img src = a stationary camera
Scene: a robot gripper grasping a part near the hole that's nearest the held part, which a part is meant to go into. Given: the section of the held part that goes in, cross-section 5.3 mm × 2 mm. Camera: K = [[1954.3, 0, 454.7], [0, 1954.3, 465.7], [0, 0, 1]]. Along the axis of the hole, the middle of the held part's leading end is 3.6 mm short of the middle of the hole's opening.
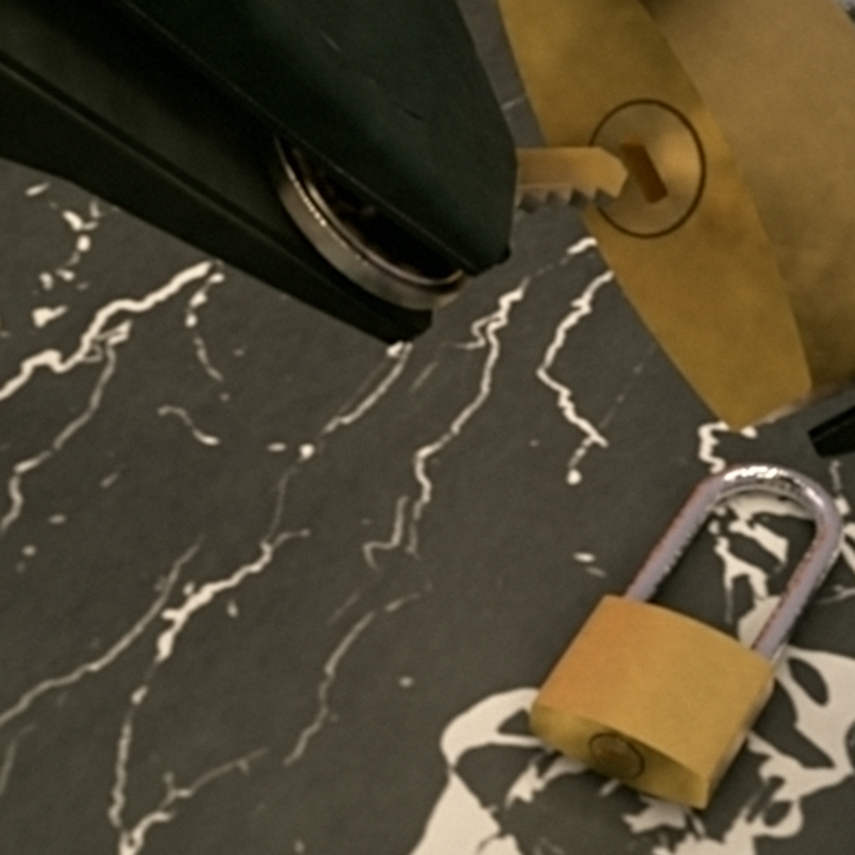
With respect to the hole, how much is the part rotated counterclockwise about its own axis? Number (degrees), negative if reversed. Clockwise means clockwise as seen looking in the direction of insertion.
8
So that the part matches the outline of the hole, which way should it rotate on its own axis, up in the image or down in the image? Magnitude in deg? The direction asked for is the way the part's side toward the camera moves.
down, 8°
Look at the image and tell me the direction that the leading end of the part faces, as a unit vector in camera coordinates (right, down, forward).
[0.60, -0.15, 0.79]
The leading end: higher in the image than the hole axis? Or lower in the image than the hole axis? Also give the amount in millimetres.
0 mm
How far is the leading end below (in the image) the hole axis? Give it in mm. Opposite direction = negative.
0
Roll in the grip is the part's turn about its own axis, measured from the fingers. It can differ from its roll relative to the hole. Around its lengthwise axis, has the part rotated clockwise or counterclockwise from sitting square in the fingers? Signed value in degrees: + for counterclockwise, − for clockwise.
10
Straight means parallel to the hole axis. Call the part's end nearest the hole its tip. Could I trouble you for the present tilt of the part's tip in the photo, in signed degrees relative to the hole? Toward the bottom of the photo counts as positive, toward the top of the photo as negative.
+3°
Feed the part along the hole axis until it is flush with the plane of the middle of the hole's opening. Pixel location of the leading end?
(637, 168)
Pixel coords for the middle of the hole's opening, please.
(643, 169)
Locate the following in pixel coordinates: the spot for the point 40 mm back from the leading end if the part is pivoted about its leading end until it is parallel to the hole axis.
(310, 213)
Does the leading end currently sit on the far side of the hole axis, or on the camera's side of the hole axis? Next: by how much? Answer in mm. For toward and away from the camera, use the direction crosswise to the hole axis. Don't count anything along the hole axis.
far side, 1 mm
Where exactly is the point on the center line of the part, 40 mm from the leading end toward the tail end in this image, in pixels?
(304, 188)
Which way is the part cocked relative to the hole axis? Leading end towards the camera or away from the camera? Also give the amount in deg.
0°
